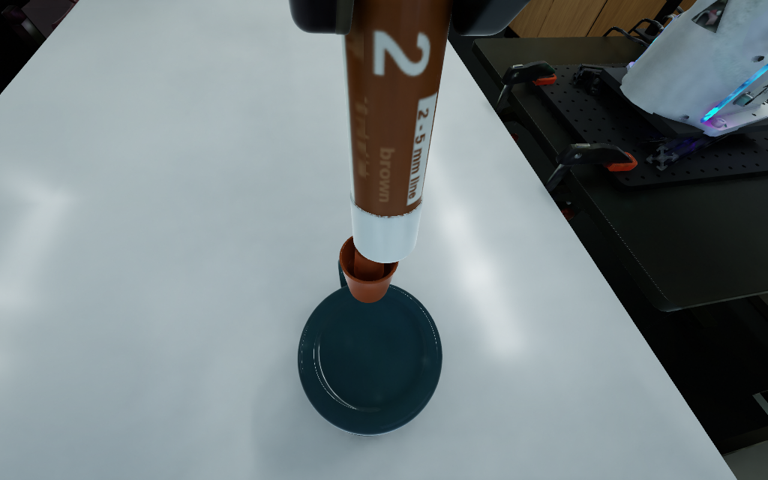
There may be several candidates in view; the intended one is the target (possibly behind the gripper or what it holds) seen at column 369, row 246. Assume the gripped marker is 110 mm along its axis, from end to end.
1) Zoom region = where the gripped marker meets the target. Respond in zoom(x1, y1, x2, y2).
zoom(270, 150, 450, 330)
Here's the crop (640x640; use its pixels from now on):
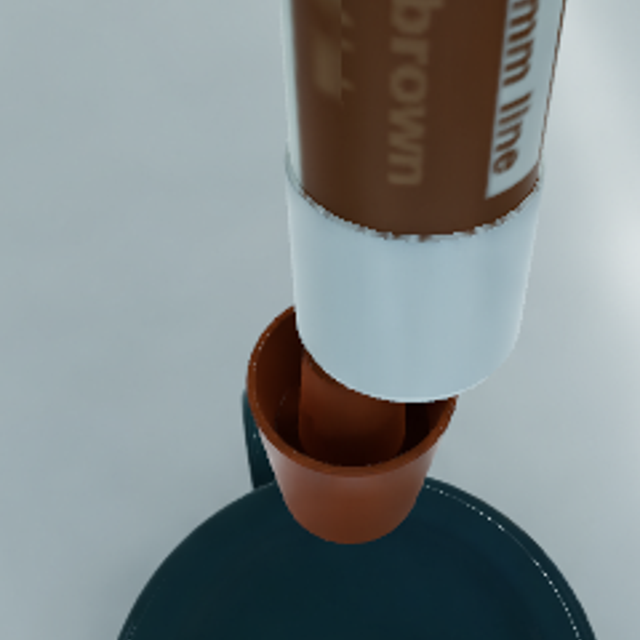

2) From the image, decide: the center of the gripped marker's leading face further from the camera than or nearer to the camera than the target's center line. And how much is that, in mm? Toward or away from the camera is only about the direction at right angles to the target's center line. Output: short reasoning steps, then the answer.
Lower end at (407, 320), target at (354, 344)
Gap along the axis ≈ 4.7 mm
Pushed straight on, it lands at (404, 350)
Its miss has a component of 2.3 px nearer to the camera
Scale that way ≈ 10.25 px/mm
Offset = 2.3 / 10.25 = 0.2 mm
=> Nearer, 0.2 mm

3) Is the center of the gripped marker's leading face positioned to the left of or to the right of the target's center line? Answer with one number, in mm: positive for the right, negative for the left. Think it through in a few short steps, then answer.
Lower end at (407, 320), target at (354, 344)
Gap along the axis ≈ 4.7 mm
Pushed straight on, it lands at (404, 350)
Its miss has a component of 50.7 px to the right
Scale that way ≈ 11.91 px/mm
Offset = 50.7 / 11.91 = 4.3 mm
=> 4.3

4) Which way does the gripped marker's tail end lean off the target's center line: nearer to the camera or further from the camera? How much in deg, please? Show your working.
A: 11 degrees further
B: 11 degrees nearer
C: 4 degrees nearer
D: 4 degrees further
If it were straight, the gripped marker would be seen about 32° from end-on
It's seen about 43° from end-on
Its tail end leans 43 - 32 = 11° further from the camera, so its lower end points nearer to the camera
=> A

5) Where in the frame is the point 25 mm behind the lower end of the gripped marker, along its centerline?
(422, 44)

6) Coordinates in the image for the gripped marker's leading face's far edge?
(412, 245)

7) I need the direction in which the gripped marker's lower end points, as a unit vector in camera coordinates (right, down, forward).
[-0.03, 0.68, 0.73]

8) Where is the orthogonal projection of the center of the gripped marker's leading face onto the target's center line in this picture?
(354, 314)

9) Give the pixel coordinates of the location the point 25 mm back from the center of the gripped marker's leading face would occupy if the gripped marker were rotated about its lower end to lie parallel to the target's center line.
(433, 95)
